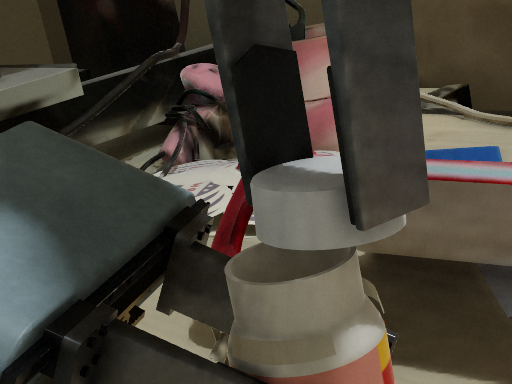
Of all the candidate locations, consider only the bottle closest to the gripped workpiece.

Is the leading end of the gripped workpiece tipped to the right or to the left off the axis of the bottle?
left
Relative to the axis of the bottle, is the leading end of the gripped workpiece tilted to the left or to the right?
left
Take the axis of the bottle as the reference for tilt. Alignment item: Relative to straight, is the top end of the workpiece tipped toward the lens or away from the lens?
The top end is tipped 2° away from the lens.
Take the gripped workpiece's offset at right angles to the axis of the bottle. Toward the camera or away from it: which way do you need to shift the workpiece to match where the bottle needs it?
Toward
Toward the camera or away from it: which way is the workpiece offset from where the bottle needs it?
Away
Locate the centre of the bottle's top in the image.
(289, 256)
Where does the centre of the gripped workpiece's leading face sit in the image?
(330, 226)
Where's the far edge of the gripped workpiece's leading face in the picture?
(325, 207)
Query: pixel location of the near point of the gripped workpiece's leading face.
(337, 248)
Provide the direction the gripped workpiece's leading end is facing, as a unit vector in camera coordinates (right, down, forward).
[0.11, 0.96, 0.24]
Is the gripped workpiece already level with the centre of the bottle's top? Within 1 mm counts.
no
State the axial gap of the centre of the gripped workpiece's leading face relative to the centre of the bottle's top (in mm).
6.3 mm
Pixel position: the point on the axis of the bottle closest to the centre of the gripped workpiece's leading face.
(286, 239)
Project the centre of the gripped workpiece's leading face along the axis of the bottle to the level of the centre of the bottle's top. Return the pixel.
(333, 243)
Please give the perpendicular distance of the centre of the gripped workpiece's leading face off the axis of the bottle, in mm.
16.9 mm
